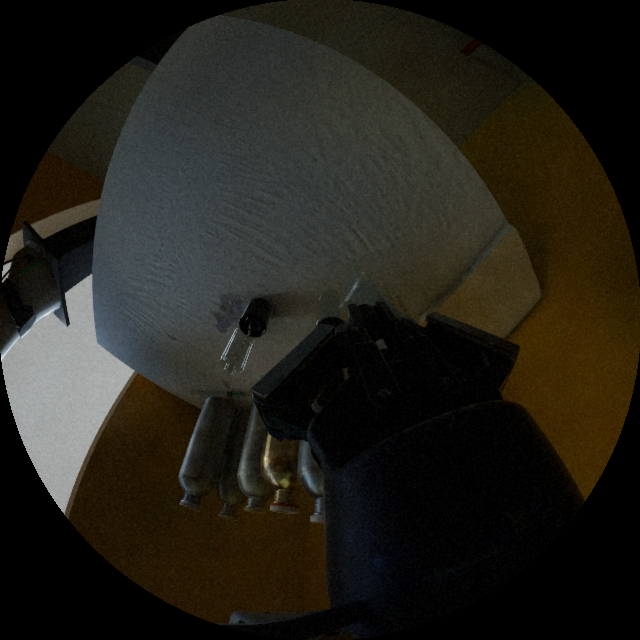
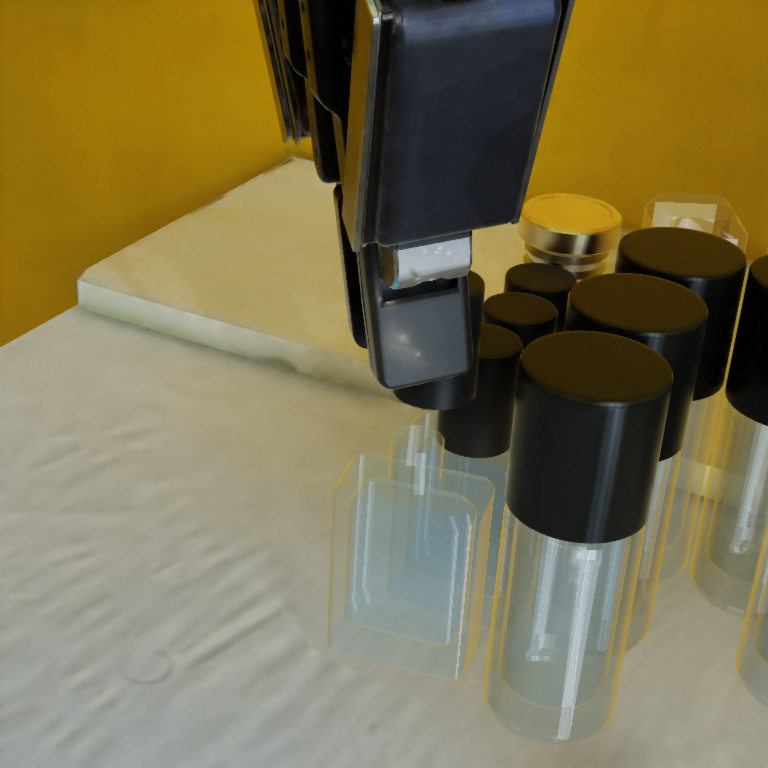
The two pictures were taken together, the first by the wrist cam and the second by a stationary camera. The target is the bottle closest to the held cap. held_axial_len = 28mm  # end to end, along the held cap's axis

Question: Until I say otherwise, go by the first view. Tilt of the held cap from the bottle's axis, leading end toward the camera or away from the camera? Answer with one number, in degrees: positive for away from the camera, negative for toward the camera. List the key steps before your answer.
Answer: If it were straight, the held cap would be seen about 34° from end-on
It's seen about 35° from end-on
Its rear end leans 35 - 34 = 1° away from the camera, so its leading end points toward the camera
So: -1
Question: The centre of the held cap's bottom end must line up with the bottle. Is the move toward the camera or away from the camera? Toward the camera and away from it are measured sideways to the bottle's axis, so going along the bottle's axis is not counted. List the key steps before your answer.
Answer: The first view: leading end at [363, 314], bottle at [360, 303]
The second view: leading end at [434, 390], bottle at [417, 438]
Let g be the gap along the axis, d the offset away from the first view's camera, and s the offset to the right in the first view
s ≈ 0.1 mm
In the first view it looks 9.3 mm out along the axis: 0.52 g + 0.85 d = 9.3
In the second view it looks 11.4 mm out along the axis: 0.85 g + 0.27 d + 0.44 s = 11.4
Solving: g = 12.3 mm, d = 3.4 mm
So: Toward
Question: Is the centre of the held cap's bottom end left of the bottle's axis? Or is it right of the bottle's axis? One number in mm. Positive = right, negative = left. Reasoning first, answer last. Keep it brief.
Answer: Leading end at [363, 314], bottle at [360, 303]
Gap along the axis ≈ 12.2 mm
Pushed straight on, it lands at [361, 306]
Its miss has a component of 0.1 px right
Scale that way ≈ 1.13 px/mm
Offset = 0.1 / 1.13 = 0.1 mm
So: 0.1
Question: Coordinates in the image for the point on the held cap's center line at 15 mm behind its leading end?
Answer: [367, 324]
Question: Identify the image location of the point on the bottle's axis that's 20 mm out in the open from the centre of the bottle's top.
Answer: [364, 315]
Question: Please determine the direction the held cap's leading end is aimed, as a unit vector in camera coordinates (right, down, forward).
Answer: [-0.03, -0.56, 0.83]
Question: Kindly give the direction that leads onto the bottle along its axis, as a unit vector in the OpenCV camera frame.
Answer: [0.01, -0.56, 0.83]
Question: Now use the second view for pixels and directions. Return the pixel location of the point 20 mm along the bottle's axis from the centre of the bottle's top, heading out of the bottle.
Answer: [423, 363]
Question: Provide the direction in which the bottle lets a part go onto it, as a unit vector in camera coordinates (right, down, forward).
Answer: [-0.05, 0.87, 0.49]
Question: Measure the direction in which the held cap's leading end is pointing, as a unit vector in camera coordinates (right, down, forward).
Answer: [-0.05, 0.89, 0.45]
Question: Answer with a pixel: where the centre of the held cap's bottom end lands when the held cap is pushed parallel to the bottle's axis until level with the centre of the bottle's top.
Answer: [430, 435]
